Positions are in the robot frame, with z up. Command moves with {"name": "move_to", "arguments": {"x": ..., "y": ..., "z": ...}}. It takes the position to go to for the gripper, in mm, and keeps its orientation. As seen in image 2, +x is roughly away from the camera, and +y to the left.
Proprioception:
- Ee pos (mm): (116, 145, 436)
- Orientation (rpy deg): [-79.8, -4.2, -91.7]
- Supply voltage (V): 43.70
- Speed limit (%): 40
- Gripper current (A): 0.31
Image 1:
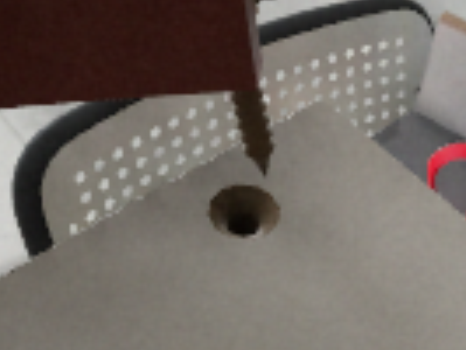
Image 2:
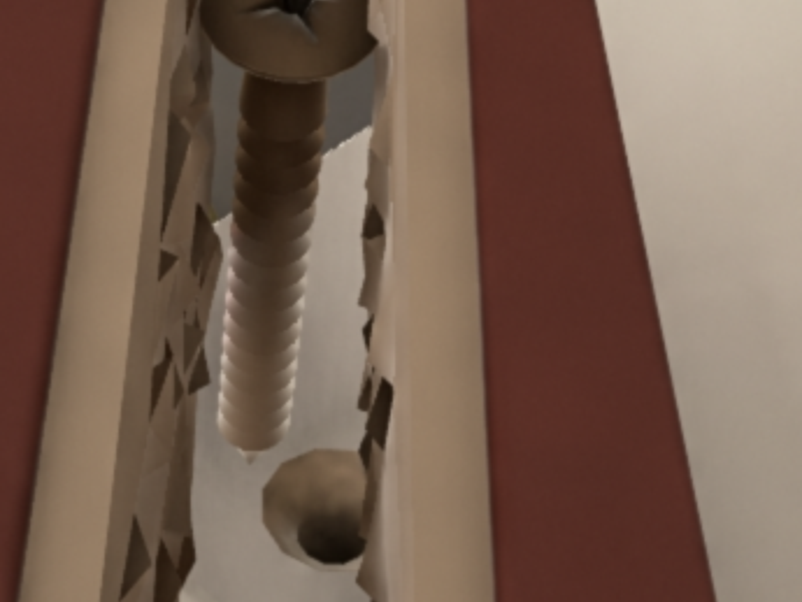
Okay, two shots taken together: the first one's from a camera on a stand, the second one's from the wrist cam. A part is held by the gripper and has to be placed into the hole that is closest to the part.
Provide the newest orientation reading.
[-79.8, -4.2, -91.7]
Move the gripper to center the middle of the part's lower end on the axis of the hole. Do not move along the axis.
{"name": "move_to", "arguments": {"x": 114, "y": 140, "z": 436}}
